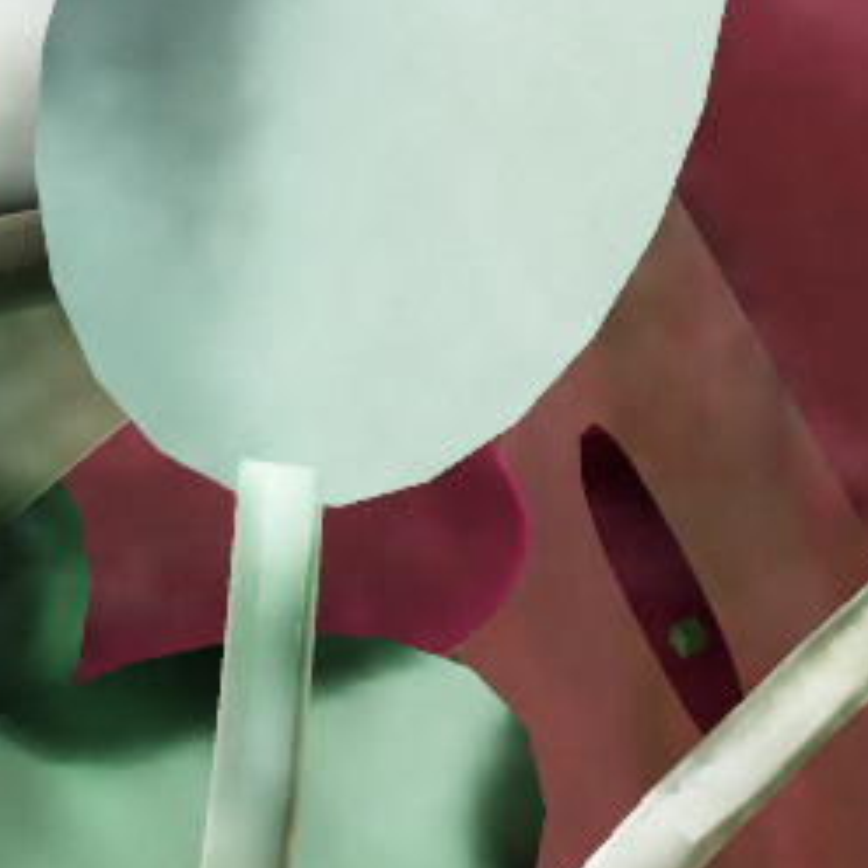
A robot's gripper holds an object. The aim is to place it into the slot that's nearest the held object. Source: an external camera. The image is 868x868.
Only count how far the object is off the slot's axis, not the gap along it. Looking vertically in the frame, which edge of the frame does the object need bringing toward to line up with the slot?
The bottom edge
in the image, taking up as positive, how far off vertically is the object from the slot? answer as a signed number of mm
+7.1 mm
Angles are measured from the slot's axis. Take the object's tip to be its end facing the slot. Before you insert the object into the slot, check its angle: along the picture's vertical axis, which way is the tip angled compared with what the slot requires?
Up
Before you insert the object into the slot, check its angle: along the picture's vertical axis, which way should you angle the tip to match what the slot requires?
Down
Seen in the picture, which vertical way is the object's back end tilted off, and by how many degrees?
Down, 5°
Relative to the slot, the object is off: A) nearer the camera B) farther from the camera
A
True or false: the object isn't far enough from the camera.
True
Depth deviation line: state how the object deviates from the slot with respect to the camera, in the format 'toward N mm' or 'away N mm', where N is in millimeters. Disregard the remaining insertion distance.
toward 5.2 mm
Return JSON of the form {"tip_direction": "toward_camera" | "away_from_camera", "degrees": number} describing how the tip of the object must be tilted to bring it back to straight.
{"tip_direction": "away_from_camera", "degrees": 6}
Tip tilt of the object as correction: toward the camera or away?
As correction, the tip should be tilted 6° away from the camera.
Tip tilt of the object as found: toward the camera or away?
As found, the tip is tilted 6° toward the camera.
